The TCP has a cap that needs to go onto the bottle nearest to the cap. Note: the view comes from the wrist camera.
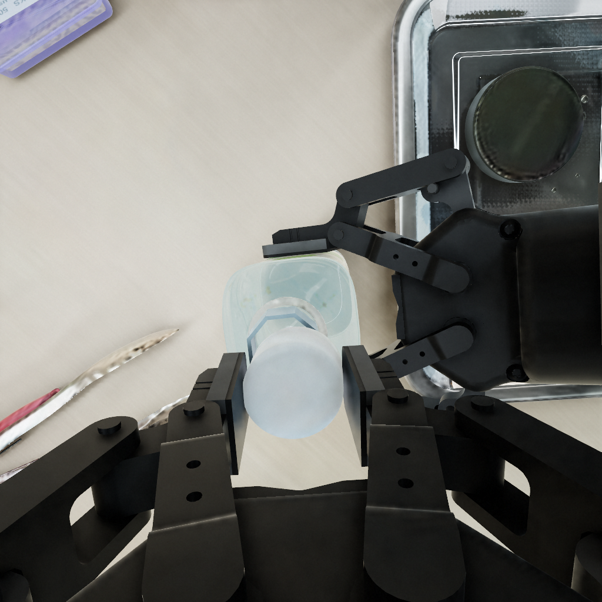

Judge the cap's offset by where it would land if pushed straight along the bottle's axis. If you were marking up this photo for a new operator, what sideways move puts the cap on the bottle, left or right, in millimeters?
Left, 4.5 mm
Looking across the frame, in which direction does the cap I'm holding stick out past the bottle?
To the right.
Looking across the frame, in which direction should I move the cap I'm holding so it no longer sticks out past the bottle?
To the left.
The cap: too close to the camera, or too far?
Too far
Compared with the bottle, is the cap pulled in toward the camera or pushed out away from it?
Pushed out
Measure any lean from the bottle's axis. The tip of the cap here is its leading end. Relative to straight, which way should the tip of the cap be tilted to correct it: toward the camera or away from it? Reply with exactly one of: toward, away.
away
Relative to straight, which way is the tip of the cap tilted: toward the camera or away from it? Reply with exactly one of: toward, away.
toward
